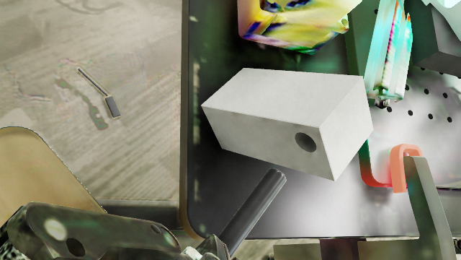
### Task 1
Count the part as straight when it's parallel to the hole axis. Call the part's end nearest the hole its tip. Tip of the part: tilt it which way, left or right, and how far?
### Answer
4° to the right
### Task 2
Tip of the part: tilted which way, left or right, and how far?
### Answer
4° to the left
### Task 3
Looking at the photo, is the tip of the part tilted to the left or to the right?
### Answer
To the left.
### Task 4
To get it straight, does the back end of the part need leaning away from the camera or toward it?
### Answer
Toward the camera
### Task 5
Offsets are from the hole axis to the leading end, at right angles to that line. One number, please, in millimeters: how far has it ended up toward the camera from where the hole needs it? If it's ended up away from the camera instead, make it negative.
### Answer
+6.2 mm
